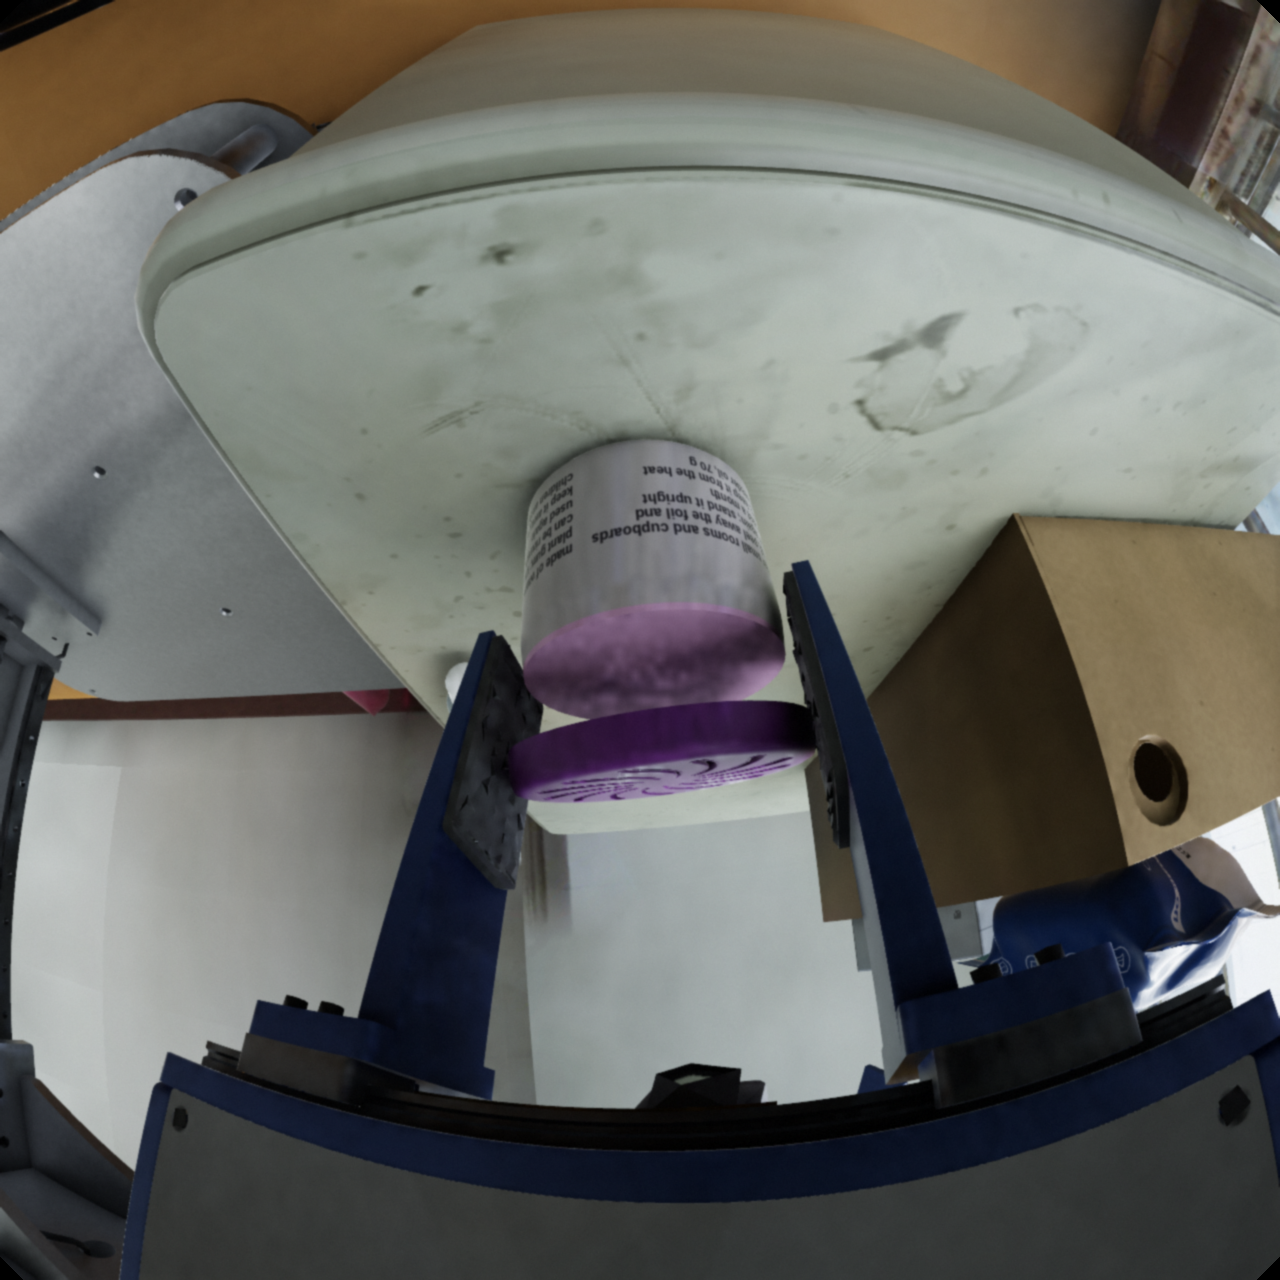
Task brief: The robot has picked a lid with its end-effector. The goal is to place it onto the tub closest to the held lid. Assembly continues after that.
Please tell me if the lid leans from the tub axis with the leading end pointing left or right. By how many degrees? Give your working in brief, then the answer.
Leading end at (660, 742)
10 mm back along its center line: (667, 790)
If it were straight, that would be at (665, 789)
The difference has a component of 1.9 px right
At about 4.98 px/mm, that's 1.9 / 4.98 = 0.4 mm
Its back end leans asin(0.4 / 10) = 2° that way, so its leading end points left
Answer: 2° left

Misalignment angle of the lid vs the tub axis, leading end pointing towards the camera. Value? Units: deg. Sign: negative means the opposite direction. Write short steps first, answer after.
If it were straight, the lid would be seen about 72° from end-on
It's seen about 80° from end-on
Its back end leans 80 - 72 = 8° farther from the camera, so its leading end points closer to the camera
Answer: +8
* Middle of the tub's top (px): (655, 676)
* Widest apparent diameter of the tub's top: 261 px
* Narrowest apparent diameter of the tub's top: 110 px
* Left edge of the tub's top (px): (526, 689)
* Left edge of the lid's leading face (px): (512, 760)
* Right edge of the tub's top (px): (785, 663)
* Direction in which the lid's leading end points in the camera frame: [-0.13, -0.93, 0.34]
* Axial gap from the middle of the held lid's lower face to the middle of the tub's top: 15.1 mm
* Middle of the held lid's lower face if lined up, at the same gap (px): (662, 743)
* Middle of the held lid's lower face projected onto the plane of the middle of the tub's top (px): (654, 675)
